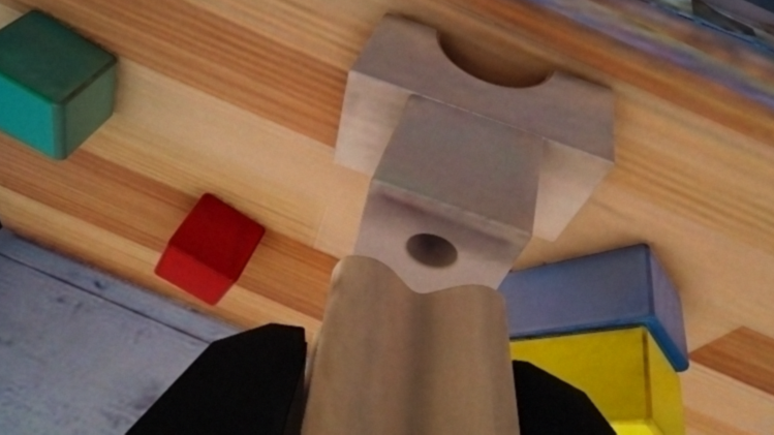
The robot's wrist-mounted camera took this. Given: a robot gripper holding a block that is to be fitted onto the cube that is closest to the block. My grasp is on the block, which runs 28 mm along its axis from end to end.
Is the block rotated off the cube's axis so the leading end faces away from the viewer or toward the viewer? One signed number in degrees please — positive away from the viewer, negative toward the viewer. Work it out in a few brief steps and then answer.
If it were straight, the block would be seen about 60° from end-on
It's seen about 55° from end-on
Its rear end leans 60 - 55 = 5° toward the viewer, so its leading end points away from the viewer
Answer: +5
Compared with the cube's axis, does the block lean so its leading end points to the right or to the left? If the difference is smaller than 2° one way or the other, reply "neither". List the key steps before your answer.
Leading end at (403, 321)
10 mm back along its center line: (399, 384)
If it were straight, that would be at (384, 384)
The difference has a component of 14.8 px to the right
At about 7.62 px/mm, that's 14.8 / 7.62 = 1.9 mm
Its rear end leans asin(1.9 / 10) = 11° that way, so its leading end points to the left
Answer: left
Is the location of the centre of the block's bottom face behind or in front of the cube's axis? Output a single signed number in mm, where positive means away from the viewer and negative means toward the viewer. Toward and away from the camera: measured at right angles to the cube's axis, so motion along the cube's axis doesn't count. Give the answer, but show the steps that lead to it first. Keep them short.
Leading end at (403, 321), cube at (430, 255)
Gap along the axis ≈ 23.7 mm
Pushed straight on, it lands at (438, 207)
Its miss has a component of 48.2 px toward the viewer
Scale that way ≈ 3.46 px/mm
Offset = 48.2 / 3.46 = 13.9 mm
Answer: -13.9
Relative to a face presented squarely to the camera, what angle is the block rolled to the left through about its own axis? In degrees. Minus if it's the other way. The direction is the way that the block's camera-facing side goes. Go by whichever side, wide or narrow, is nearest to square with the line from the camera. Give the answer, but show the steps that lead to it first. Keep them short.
Across its leading end, its midline runs from (323, 303) to (481, 338)
Square to the camera, that would run from (322, 314) to (486, 327)
So it's rolled about 14° to the right
Answer: -14
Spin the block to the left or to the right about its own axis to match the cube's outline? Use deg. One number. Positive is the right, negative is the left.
-3
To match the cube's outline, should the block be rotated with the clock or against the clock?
against
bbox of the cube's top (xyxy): [347, 179, 535, 317]
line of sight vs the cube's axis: 53°
